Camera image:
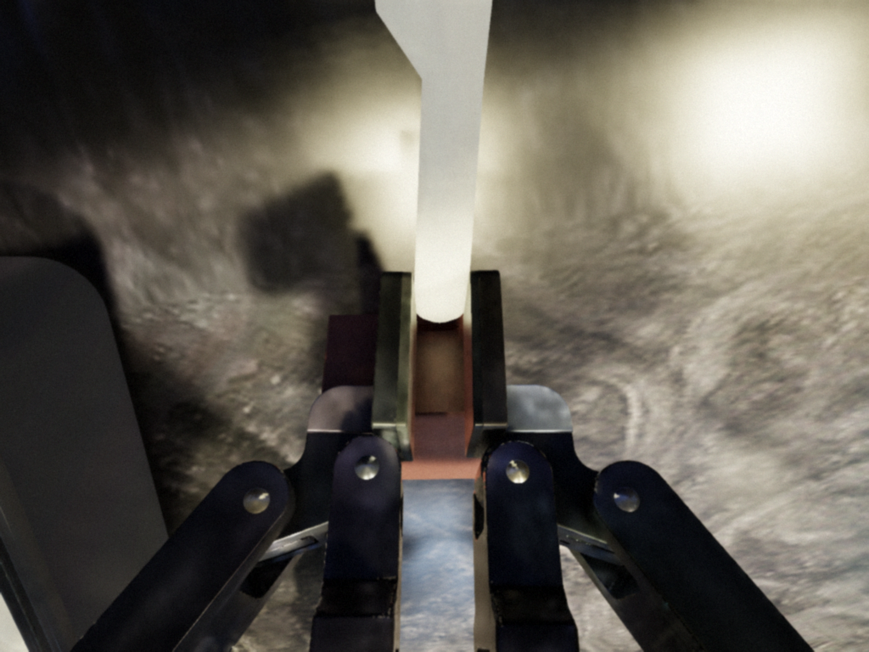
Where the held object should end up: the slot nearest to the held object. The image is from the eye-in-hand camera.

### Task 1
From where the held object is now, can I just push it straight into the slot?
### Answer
Not yet. Shift the held object 2 mm to the left and 1 mm away from the viewer. Then push it straight in.
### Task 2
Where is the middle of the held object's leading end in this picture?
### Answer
(440, 320)
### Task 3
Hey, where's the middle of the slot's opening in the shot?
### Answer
(432, 327)
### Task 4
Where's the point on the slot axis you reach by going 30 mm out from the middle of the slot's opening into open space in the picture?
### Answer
(431, 255)
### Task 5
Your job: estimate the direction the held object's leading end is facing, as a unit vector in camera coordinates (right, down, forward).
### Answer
[0.00, 0.50, 0.86]
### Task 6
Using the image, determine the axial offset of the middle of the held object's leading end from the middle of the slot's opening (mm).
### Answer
5
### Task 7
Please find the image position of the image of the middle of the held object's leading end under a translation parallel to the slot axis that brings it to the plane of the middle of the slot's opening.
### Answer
(440, 330)
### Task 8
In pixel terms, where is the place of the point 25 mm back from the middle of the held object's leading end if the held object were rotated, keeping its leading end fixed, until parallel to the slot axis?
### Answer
(440, 258)
